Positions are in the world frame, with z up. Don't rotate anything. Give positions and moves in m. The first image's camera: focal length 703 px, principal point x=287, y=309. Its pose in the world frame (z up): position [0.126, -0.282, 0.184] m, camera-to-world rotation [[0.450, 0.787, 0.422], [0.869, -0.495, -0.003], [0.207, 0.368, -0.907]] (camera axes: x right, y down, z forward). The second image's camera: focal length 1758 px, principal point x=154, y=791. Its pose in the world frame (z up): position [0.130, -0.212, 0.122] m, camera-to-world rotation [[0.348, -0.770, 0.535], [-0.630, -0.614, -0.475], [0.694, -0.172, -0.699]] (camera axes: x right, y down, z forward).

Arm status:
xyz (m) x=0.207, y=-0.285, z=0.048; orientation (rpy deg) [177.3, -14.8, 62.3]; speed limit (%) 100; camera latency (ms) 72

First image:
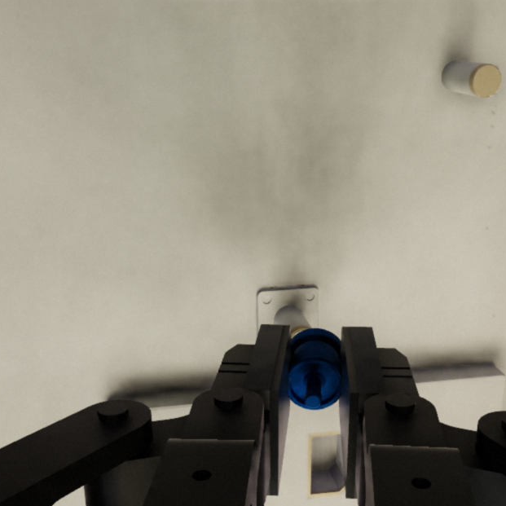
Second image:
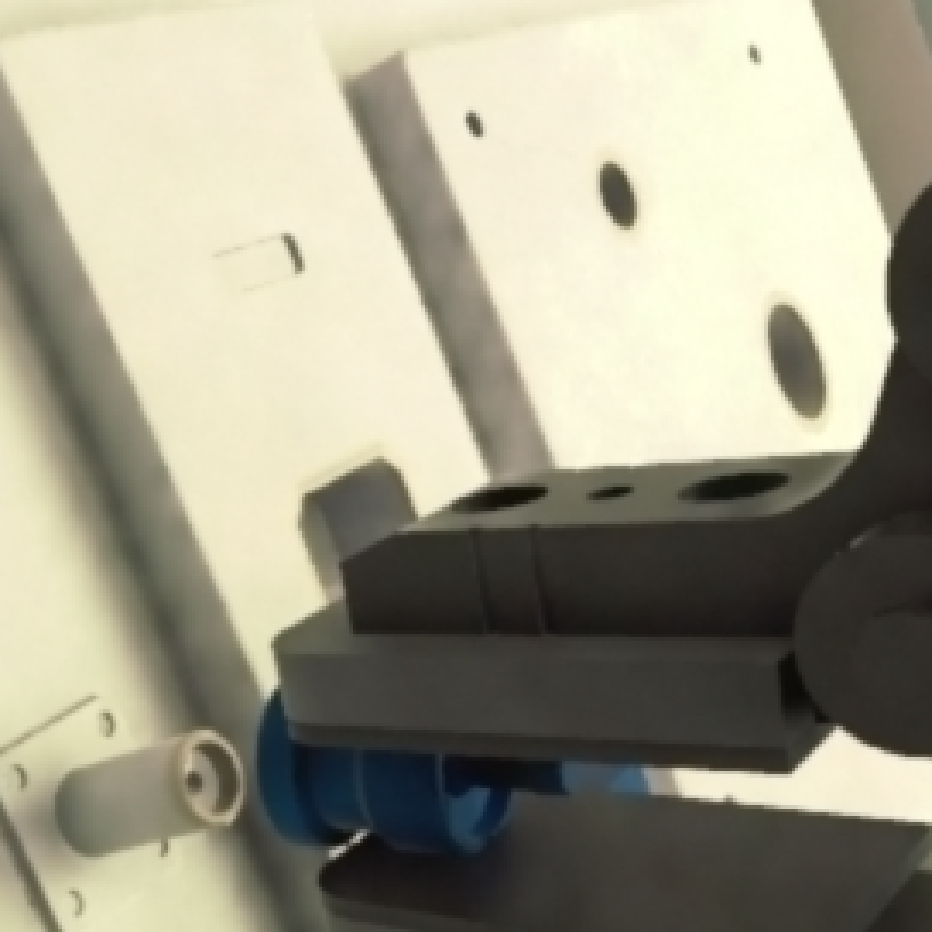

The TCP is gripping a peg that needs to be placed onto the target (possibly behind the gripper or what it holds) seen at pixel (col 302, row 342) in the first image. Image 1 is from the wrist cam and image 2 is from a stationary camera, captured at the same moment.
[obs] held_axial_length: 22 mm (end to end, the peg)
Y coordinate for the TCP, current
-0.285 m

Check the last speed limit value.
100%
